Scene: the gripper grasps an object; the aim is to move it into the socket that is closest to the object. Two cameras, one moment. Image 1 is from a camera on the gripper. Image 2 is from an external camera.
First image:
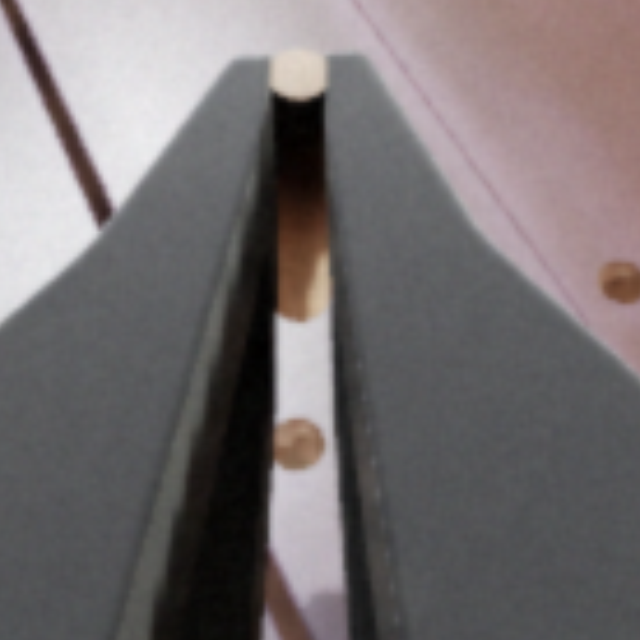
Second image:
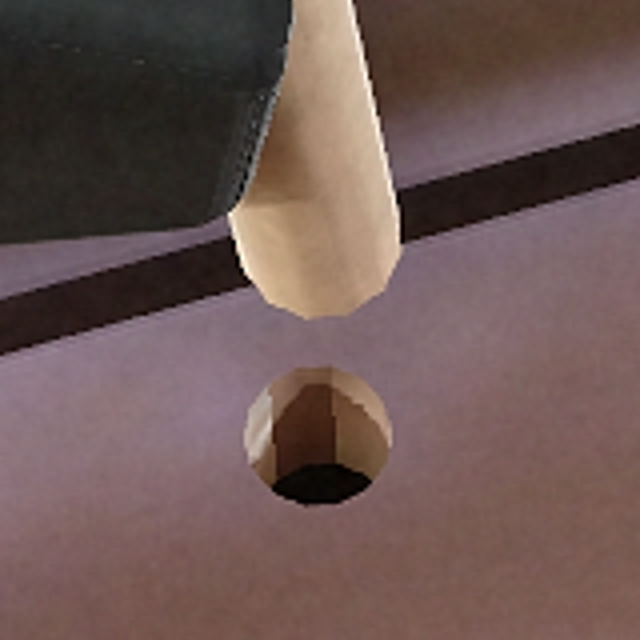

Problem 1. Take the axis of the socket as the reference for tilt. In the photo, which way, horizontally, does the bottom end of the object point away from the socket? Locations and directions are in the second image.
Right
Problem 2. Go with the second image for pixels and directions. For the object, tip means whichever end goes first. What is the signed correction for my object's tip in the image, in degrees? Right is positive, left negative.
-4°
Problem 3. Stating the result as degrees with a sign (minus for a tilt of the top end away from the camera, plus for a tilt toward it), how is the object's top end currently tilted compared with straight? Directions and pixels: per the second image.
-2°
